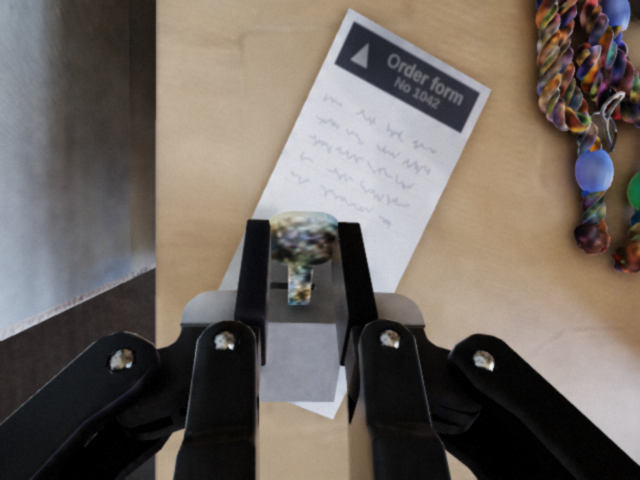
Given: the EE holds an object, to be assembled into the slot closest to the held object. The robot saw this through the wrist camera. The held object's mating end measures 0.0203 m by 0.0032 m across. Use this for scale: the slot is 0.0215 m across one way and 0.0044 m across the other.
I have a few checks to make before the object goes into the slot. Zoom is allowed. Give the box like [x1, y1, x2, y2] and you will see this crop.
[190, 130, 430, 370]
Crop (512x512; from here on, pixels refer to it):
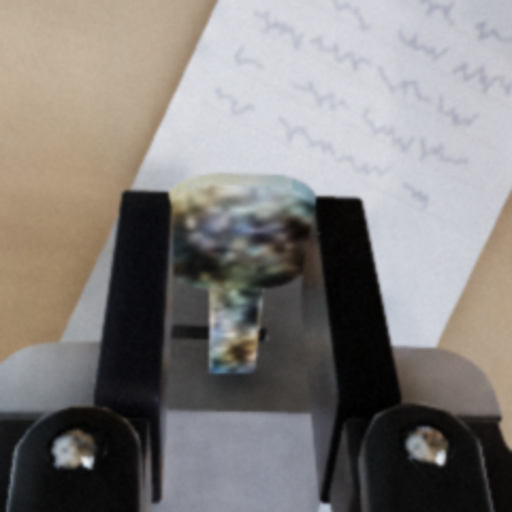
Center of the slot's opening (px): (214, 332)
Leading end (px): (231, 365)
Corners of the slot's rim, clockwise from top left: (160, 324), (266, 327), (268, 341), (159, 337)
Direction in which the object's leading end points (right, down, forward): [-0.08, 0.60, 0.80]
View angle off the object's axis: 27.7 deg
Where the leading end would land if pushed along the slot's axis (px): (231, 370)
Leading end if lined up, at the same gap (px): (214, 328)
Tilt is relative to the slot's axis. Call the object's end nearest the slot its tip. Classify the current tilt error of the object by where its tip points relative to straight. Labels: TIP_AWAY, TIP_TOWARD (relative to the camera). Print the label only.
TIP_AWAY
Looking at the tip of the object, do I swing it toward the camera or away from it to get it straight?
Toward
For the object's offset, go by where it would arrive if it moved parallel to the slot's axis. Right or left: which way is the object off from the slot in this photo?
It's off to the right.
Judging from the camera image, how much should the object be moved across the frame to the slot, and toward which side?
3.8 mm toward the left
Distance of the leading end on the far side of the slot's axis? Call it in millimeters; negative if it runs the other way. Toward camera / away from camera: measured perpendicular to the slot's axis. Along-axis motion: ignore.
-11.3
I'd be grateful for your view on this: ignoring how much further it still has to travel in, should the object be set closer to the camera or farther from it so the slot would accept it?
farther
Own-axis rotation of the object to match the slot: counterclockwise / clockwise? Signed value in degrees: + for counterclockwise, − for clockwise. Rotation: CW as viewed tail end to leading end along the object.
-1.9
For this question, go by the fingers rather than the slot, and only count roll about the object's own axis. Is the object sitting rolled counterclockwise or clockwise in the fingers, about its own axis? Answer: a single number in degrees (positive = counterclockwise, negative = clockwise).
1.8
